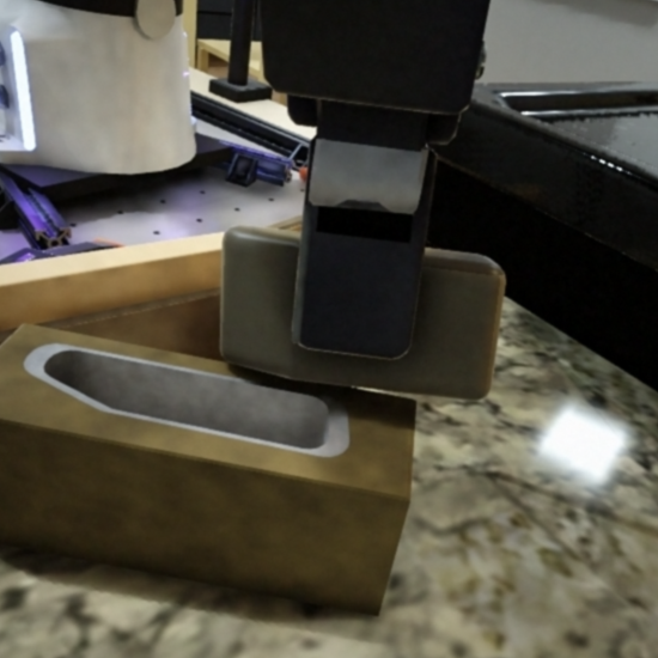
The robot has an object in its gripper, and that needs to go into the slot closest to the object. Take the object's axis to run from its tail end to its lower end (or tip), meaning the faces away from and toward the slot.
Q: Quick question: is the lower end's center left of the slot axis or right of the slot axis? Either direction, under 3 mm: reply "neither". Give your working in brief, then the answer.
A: Lower end at (351,378), slot at (185,397)
Gap along the axis ≈ 3.6 mm
Pushed straight in, it lands at (348,393)
Its miss has a component of 161.1 px right
Scale that way ≈ 5.14 px/mm
Offset = 161.1 / 5.14 = 31.3 mm
=> right
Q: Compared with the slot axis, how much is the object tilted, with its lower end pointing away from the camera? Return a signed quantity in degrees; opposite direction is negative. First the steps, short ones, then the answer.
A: If it were straight, the object would be seen about 55° from end-on
It's seen about 69° from end-on
Its tail end leans 69 - 55 = 14° farther from the camera, so its lower end points closer to the camera
=> -14
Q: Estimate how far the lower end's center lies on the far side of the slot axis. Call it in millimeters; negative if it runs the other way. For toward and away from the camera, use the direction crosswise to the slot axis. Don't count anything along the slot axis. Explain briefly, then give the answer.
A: Lower end at (351,378), slot at (185,397)
Gap along the axis ≈ 3.6 mm
Pushed straight in, it lands at (348,393)
Its miss has a component of 20.9 px farther from the camera
Scale that way ≈ 3.12 px/mm
Offset = 20.9 / 3.12 = 6.7 mm
=> 6.7
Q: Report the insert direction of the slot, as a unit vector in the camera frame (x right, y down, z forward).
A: [-0.17, 0.84, 0.52]
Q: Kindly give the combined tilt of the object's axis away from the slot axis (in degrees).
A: 15 degrees
